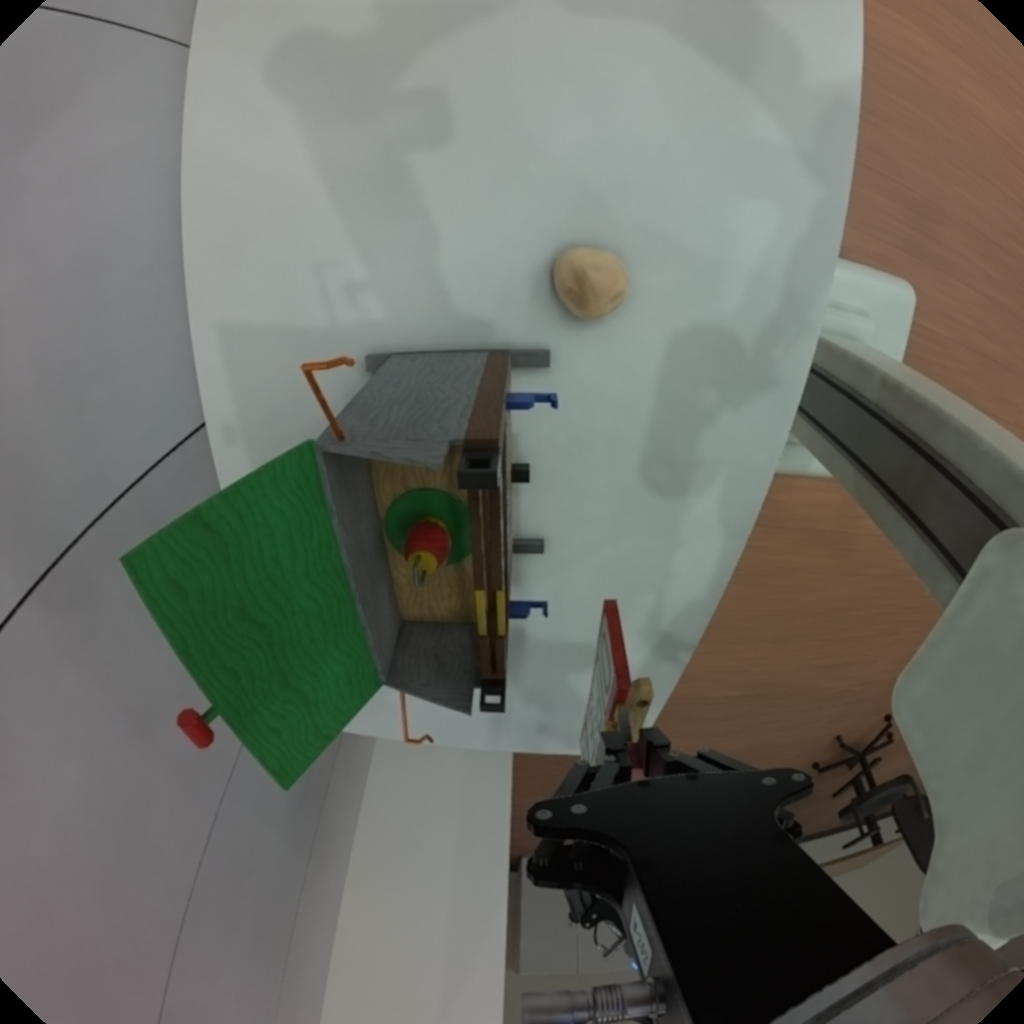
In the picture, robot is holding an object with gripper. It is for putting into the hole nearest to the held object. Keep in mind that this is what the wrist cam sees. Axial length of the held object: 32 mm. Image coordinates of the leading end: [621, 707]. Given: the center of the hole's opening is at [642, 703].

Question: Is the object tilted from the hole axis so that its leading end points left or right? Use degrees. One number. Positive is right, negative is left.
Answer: -0.1
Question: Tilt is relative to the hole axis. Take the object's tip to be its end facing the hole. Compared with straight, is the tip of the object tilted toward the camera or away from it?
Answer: The tip is tilted 8.6° toward the camera.
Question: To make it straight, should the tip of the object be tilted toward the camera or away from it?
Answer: The tip should be tilted 8.6° away from the camera.
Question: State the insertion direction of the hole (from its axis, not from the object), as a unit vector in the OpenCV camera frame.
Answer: [0.03, -0.56, 0.83]
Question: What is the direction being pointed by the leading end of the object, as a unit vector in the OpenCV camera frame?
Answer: [-0.01, -0.67, 0.74]
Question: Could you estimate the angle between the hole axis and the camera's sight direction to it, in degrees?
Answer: 58.4
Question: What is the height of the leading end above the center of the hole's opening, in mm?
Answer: 1.3
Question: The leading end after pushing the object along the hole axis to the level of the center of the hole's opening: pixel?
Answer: [621, 705]
